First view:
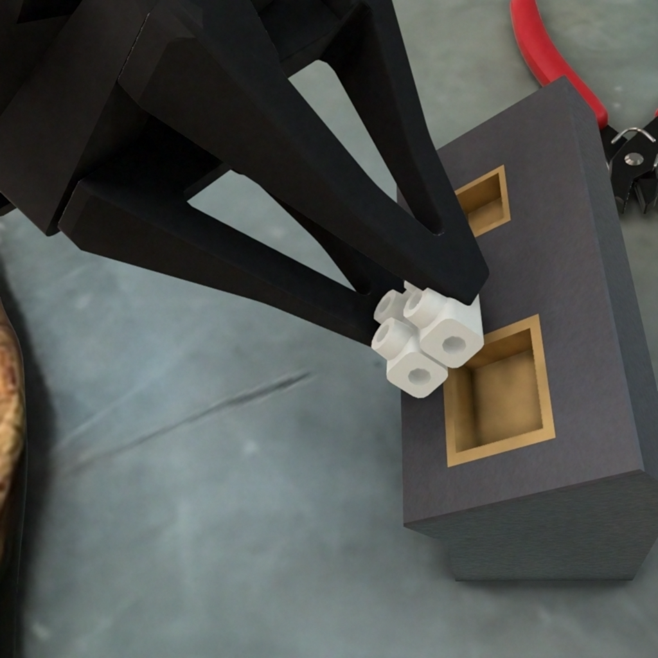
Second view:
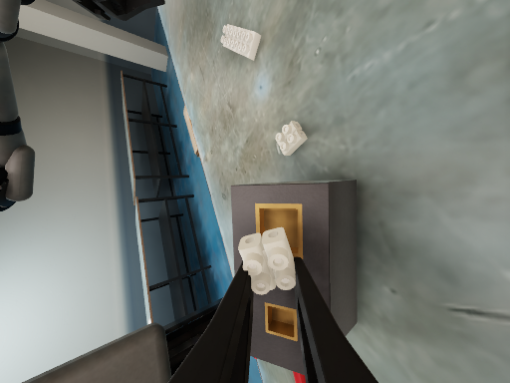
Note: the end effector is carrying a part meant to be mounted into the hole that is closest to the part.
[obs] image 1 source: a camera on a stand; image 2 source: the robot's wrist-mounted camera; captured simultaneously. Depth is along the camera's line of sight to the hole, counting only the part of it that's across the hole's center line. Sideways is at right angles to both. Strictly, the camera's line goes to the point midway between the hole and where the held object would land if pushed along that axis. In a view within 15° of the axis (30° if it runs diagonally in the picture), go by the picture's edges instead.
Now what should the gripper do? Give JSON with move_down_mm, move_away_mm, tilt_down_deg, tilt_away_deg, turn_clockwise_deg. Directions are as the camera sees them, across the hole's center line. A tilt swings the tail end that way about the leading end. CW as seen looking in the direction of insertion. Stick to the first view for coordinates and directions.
{"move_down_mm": 4.8, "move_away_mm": -4.3, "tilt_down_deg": 0, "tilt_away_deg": -21, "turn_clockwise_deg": 14}
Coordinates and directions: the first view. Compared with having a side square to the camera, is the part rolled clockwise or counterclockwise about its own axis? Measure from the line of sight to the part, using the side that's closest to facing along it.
Clockwise
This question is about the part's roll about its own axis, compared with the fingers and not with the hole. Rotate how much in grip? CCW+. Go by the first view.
-15°
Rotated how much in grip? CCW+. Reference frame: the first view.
+15°
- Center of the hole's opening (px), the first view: (493, 390)
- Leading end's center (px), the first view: (451, 337)
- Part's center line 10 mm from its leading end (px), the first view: (415, 313)
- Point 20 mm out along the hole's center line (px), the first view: (440, 357)
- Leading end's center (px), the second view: (269, 252)
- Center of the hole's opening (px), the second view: (278, 230)
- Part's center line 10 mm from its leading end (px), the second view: (269, 267)
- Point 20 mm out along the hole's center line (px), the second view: (267, 242)
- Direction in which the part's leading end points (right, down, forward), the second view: [0.09, -0.31, 0.94]
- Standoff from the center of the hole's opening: 0.016 m
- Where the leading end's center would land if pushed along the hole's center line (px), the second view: (277, 241)
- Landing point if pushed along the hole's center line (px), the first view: (492, 364)
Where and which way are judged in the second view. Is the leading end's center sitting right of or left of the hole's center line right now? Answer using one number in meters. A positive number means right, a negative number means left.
0.000
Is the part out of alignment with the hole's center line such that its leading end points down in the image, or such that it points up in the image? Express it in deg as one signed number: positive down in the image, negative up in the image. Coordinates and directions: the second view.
-14
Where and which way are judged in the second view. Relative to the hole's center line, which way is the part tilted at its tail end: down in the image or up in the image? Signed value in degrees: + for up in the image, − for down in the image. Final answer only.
-14
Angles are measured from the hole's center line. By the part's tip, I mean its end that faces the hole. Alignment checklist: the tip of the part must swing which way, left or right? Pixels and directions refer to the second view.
right
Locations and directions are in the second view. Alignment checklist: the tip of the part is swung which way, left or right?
left
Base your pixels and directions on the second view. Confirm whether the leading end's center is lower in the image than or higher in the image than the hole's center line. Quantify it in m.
Lower, 0.006 m
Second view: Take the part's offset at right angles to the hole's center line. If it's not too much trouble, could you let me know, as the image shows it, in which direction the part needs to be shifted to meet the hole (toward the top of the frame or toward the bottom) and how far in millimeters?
Toward the top of the frame, 6 mm
